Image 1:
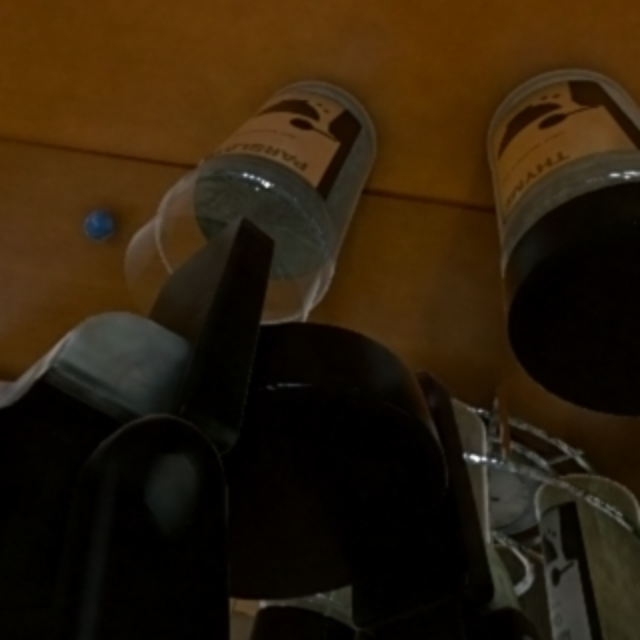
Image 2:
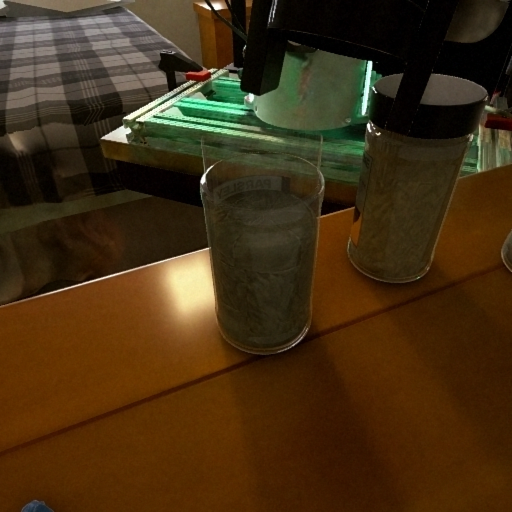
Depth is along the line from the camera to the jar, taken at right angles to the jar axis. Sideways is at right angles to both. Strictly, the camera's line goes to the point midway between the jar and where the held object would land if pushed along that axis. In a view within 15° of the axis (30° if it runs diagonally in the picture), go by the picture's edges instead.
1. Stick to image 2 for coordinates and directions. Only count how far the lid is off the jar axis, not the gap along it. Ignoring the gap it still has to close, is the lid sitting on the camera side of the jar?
No
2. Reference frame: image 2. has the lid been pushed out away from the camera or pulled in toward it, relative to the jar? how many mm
pushed out away from the camera, 10 mm
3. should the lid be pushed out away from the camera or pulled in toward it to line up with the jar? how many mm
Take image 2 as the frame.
pulled in toward the camera, 10 mm
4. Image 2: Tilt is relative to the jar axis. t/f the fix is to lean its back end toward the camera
true
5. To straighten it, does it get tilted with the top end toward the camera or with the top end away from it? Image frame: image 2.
Top toward
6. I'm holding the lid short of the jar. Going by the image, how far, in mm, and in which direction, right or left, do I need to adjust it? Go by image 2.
23 mm, left
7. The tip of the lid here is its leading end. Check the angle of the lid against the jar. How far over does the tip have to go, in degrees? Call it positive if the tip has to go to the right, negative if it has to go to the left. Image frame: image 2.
+12°
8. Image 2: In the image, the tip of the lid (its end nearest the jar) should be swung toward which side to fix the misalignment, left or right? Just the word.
right
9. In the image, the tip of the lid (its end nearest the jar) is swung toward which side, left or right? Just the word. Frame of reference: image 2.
left
